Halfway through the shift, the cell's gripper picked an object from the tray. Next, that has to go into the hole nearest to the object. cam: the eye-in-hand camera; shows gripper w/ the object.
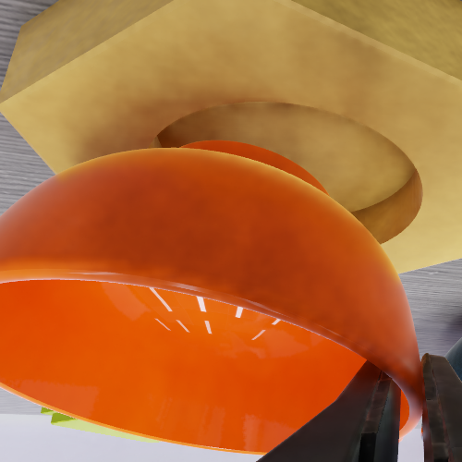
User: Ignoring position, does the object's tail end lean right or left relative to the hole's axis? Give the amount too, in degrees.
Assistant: left, 7 degrees
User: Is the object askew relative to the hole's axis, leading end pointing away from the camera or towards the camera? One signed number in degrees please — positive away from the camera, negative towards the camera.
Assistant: 5
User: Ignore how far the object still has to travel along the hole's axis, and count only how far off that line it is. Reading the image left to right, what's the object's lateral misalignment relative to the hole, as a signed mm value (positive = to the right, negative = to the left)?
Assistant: -11.3 mm
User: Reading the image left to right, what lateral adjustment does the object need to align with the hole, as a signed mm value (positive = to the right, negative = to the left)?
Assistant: +11.3 mm
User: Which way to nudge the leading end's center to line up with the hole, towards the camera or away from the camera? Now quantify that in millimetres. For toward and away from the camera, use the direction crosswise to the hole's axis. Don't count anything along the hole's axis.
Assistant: away, 1.3 mm
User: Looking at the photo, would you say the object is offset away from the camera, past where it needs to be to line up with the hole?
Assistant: No
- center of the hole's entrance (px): (289,196)
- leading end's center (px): (249,202)
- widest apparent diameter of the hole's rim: 280 px
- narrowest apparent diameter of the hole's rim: 153 px
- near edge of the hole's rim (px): (302,105)
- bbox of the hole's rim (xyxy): [145, 101, 422, 258]
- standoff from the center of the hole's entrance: 4.8 mm
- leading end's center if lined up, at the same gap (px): (288,209)
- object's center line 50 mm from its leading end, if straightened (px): (231,367)
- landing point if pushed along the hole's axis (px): (250,188)
